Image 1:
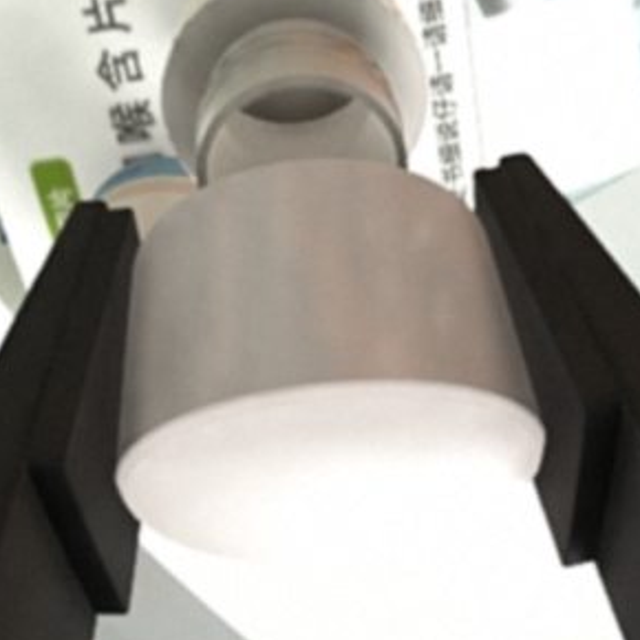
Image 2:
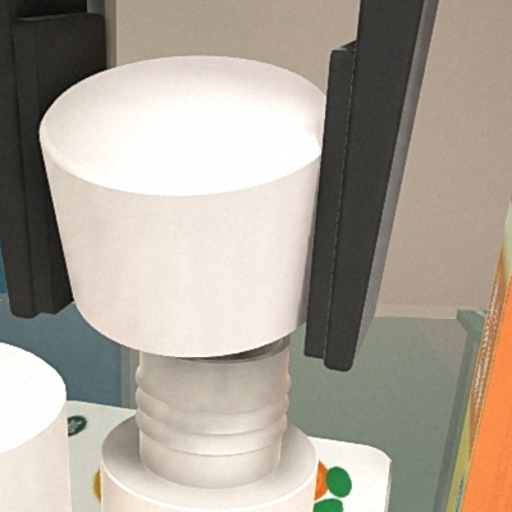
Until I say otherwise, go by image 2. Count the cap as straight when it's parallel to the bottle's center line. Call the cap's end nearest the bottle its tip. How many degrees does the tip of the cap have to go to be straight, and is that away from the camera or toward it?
17°, toward the camera

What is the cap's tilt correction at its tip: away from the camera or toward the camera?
The tip needs 17° toward the camera.

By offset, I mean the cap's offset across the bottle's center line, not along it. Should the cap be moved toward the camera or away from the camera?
away from the camera

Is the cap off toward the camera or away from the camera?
toward the camera

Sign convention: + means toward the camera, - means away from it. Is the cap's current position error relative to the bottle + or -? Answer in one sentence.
The error is +.

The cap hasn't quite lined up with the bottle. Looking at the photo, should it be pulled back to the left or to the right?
It should be pulled back to the right.

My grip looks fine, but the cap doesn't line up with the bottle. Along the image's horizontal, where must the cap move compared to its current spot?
To the right of it.

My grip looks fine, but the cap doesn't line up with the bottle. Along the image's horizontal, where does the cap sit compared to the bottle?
To the left of it.

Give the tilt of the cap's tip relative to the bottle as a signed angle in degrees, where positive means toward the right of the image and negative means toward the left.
+5°

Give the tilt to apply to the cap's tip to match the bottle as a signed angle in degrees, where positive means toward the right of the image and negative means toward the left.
-5°

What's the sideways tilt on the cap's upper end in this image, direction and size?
Left, 5°
